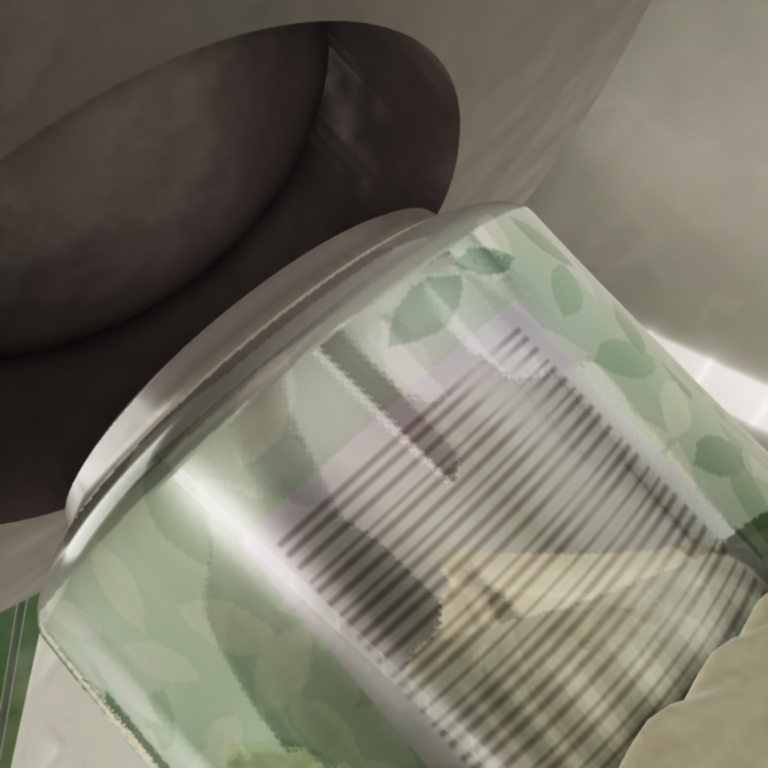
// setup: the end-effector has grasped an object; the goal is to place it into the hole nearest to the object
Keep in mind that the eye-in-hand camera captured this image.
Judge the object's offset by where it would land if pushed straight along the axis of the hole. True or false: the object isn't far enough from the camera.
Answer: False

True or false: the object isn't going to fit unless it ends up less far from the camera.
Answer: True

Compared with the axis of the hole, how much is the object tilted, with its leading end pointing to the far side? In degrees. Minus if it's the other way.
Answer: -5

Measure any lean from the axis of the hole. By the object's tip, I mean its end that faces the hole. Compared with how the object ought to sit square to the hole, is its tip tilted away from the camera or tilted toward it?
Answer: Toward it

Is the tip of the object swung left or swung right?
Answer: It's swung left.

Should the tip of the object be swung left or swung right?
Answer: It should be swung right.

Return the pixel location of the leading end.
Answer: (269, 371)

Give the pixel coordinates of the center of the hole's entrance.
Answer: (224, 324)

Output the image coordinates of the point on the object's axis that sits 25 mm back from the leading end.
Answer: (414, 535)

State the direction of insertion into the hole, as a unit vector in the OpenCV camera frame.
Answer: [-0.63, -0.75, 0.18]

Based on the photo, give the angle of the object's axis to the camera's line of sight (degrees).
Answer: 77 degrees

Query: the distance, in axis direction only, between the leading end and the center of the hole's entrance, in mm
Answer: 5.0 mm

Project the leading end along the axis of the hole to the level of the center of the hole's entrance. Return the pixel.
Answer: (244, 339)

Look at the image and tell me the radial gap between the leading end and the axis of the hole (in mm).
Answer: 6.7 mm
